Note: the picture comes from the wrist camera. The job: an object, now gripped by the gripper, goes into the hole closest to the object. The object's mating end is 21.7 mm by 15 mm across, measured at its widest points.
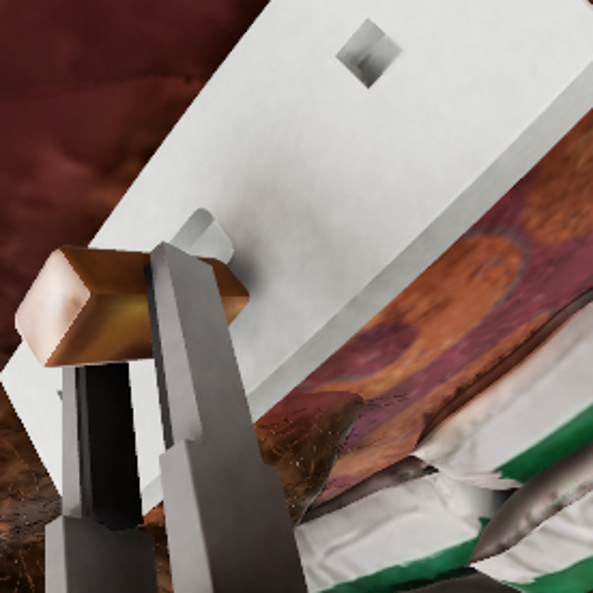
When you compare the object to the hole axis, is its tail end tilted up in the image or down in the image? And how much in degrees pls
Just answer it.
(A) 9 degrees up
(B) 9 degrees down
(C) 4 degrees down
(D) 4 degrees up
D
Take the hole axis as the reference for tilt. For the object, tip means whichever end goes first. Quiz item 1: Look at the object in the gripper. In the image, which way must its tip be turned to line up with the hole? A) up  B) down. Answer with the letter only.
A
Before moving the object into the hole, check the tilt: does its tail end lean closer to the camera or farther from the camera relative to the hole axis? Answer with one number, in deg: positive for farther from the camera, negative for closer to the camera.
-2
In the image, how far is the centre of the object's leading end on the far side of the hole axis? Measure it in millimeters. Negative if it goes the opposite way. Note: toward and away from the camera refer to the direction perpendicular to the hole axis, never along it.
-8.0
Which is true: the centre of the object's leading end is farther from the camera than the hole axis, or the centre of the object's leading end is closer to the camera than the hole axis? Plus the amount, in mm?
8.0 mm closer
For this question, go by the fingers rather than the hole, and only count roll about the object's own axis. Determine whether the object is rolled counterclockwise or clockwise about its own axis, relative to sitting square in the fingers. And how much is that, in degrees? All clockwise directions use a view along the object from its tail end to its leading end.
13 degrees counterclockwise
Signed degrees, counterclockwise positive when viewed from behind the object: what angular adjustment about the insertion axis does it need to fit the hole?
-6
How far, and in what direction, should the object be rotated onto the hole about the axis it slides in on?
6 degrees clockwise
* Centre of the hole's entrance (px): (193, 257)
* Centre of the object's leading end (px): (215, 306)
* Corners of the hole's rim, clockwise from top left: (202, 201), (238, 250), (184, 311), (152, 262)
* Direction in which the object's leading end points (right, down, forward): [0.65, -0.05, 0.76]
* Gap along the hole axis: 2.4 mm
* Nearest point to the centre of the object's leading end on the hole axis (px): (187, 257)
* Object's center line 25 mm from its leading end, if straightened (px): (144, 314)
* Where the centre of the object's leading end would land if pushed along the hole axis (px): (221, 306)
